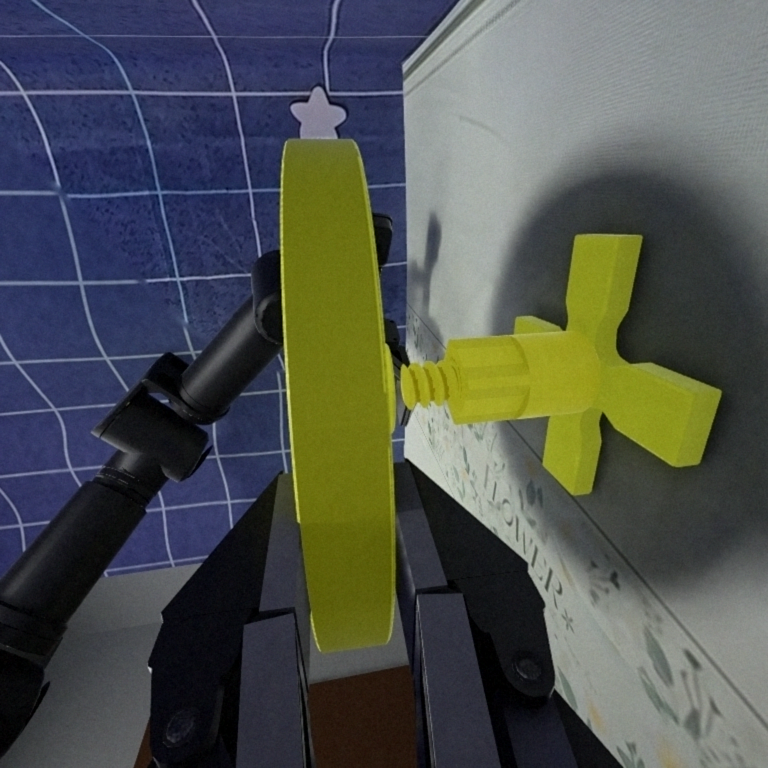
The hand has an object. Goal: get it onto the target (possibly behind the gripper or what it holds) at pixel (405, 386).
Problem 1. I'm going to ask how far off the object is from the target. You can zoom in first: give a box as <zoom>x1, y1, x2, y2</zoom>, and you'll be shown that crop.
<zoom>280, 310, 450, 480</zoom>
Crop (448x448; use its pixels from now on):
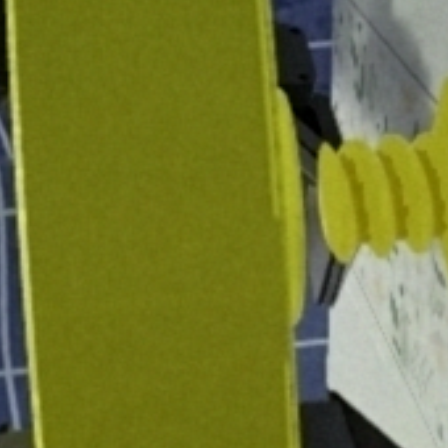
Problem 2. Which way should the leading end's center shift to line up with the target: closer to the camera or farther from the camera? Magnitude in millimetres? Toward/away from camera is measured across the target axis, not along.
Can't tell exactly from this view: somewhere between 2.0 mm closer and 8.0 mm farther. A closer look or another angle would help.
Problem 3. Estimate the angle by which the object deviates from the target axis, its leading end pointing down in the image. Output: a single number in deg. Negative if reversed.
1
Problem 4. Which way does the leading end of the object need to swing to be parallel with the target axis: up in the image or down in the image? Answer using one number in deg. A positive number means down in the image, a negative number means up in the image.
-1
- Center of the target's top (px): (329,201)
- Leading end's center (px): (286,206)
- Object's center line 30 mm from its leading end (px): (111,218)
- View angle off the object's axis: 82°
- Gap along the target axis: 8.3 mm
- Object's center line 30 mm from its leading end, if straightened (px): (111,222)
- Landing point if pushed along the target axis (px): (333,202)
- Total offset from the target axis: 3.0 mm
